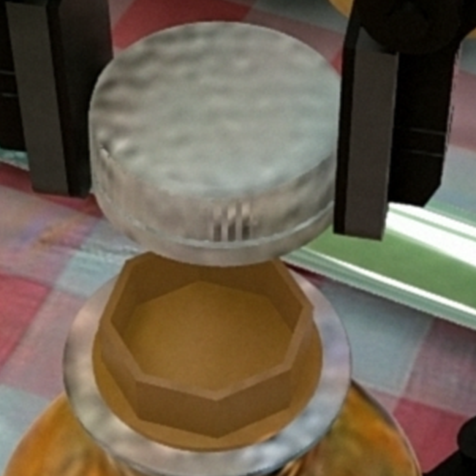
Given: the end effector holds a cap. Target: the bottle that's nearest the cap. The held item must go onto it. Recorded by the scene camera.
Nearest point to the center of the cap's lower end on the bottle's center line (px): [204, 235]
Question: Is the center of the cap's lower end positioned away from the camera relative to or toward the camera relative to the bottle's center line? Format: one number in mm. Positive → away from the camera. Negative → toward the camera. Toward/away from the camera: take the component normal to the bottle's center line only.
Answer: 10.8
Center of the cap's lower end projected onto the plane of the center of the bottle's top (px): [223, 254]
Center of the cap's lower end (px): [222, 175]
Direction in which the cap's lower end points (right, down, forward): [-0.08, 0.64, 0.76]
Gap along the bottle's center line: 17.2 mm
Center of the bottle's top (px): [206, 313]
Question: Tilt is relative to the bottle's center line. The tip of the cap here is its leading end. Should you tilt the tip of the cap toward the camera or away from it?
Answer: away
